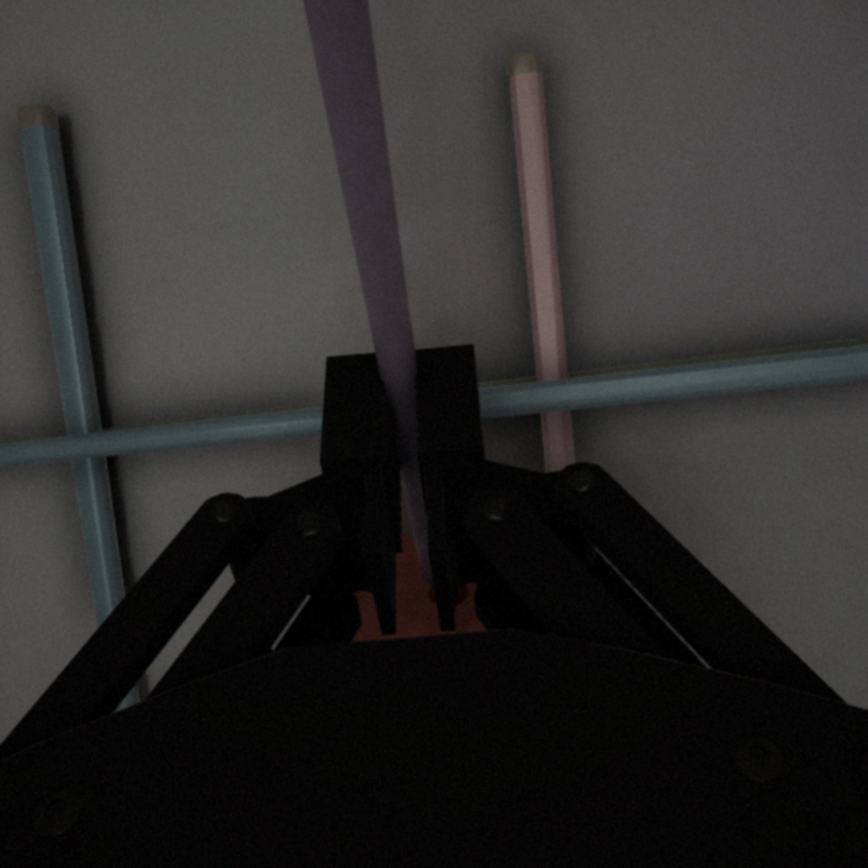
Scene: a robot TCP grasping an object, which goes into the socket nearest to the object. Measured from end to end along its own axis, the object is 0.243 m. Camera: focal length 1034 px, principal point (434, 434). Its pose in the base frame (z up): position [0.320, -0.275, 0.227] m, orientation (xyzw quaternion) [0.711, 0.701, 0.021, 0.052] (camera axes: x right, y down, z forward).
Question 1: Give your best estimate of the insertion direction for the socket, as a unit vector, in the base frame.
[0.85, 0.07, -0.53]

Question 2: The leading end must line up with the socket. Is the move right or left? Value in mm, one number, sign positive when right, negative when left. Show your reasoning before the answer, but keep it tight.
Leading end at (433, 579), socket at (448, 592)
Gap along the axis ≈ 1.5 mm
Pushed straight in, it lands at (434, 585)
Its miss has a component of 12.6 px left
Scale that way ≈ 6.07 px/mm
Offset = 12.6 / 6.07 = 2.1 mm
So: 2.1

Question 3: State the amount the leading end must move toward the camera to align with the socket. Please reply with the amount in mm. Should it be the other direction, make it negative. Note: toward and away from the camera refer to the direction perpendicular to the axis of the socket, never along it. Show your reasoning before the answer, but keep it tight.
Leading end at (433, 579), socket at (448, 592)
Gap along the axis ≈ 1.5 mm
Pushed straight in, it lands at (434, 585)
Its miss has a component of 8.6 px away from the camera
Scale that way ≈ 4.4 px/mm
Offset = 8.6 / 4.4 = 2.0 mm
So: 2.0

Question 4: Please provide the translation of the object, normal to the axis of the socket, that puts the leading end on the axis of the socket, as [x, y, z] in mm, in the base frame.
[0.7, 2.3, 1.5]

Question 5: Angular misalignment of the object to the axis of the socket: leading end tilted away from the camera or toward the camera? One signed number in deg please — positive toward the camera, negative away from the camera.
-12
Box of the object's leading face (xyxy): [423, 569, 444, 588]
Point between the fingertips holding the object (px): (405, 384)
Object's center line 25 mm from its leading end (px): (418, 488)
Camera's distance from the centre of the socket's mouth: 17.2 cm
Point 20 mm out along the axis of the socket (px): (435, 500)
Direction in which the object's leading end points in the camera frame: [0.09, 0.64, 0.76]
